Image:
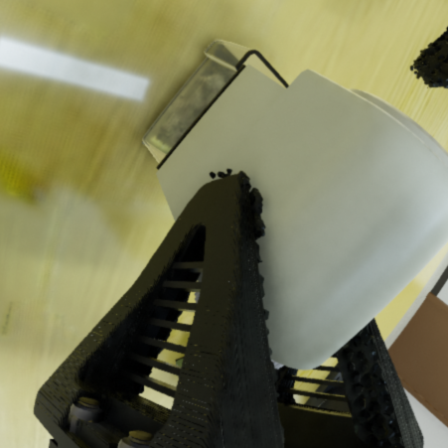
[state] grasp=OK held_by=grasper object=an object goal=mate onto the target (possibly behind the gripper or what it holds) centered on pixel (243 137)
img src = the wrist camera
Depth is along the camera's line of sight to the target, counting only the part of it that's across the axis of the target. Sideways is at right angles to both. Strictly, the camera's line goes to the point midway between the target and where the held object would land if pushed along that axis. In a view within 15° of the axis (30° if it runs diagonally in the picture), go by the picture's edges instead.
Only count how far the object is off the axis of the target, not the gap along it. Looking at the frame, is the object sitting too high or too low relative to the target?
Too low
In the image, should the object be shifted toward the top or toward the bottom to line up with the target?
Toward the top
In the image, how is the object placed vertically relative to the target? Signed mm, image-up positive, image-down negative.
-3.7 mm
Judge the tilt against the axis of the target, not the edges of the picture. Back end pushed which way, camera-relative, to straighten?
Away from the camera.
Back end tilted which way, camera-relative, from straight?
Toward the camera.
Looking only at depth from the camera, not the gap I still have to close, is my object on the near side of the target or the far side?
It's on the near side.
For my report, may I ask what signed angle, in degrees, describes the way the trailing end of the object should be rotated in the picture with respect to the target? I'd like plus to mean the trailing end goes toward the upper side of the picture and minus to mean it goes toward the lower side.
+5°
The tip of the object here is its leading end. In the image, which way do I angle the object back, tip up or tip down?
Tip down
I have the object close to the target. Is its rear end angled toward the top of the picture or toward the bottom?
Bottom
